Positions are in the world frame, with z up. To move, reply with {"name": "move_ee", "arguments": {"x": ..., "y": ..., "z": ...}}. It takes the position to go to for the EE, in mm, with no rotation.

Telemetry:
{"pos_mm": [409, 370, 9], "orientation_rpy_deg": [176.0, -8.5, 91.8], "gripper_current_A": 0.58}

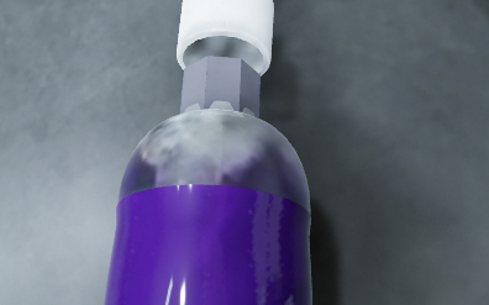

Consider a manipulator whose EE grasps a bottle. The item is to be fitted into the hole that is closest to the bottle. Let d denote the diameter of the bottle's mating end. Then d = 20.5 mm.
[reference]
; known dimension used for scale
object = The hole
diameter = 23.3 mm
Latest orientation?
[176.0, -8.5, 91.8]
